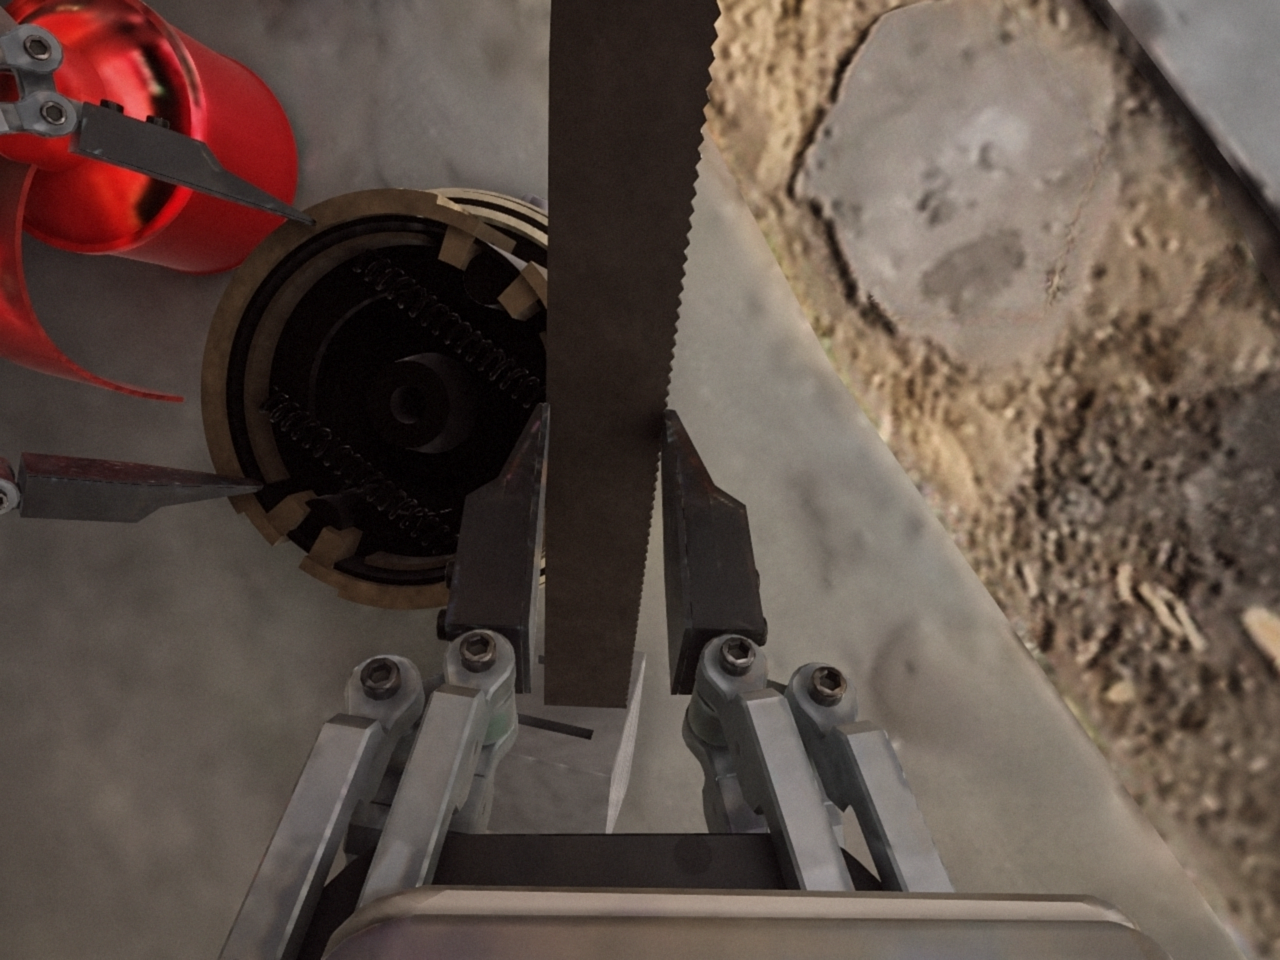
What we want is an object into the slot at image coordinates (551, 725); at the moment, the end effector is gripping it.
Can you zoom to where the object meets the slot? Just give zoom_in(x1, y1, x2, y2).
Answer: zoom_in(400, 360, 870, 830)
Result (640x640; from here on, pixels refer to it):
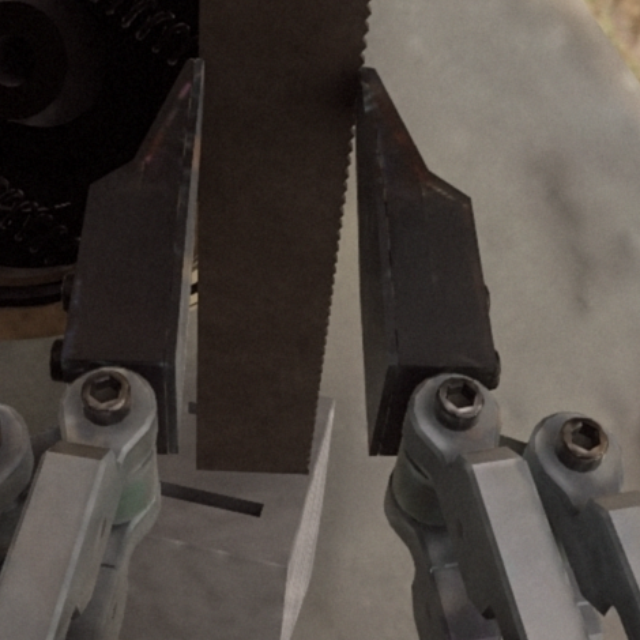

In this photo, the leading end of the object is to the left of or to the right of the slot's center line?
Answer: right

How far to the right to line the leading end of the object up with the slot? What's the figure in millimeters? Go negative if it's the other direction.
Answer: -10.3

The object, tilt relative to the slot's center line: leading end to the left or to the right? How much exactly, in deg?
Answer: 0°

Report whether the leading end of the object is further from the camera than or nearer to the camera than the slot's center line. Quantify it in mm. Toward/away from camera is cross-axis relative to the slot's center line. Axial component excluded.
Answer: 9.3 mm nearer

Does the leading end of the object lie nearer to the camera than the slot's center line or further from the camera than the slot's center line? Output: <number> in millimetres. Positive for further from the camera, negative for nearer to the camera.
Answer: -9.3

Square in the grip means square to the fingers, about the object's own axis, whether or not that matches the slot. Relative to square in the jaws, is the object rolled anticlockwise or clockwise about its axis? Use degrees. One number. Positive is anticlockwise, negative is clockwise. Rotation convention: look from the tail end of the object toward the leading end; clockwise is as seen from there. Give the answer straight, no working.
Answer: -1

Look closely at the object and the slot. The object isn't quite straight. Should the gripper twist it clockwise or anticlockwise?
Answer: clockwise

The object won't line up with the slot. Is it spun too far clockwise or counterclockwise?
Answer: It's spun 13° too far counterclockwise.

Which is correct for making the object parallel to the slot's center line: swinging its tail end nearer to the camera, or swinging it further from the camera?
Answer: further

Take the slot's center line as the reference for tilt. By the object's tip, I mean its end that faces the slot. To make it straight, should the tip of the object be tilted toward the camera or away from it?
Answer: The tip should be tilted 10° toward the camera.

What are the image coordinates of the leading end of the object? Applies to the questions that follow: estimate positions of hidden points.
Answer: [252, 469]

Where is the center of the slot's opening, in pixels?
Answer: [206, 498]

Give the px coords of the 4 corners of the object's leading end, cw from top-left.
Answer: [196, 463], [308, 468], [308, 474], [196, 470]

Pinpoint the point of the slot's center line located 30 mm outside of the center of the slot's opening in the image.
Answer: [209, 407]

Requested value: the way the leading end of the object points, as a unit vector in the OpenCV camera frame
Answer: [-0.09, 0.73, 0.68]

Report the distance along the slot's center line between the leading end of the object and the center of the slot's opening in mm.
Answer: 20.9 mm

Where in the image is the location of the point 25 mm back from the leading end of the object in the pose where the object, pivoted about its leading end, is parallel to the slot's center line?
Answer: [258, 387]

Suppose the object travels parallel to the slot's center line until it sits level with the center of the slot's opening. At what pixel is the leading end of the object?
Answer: [248, 531]

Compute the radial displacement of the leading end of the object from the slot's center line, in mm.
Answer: 13.9
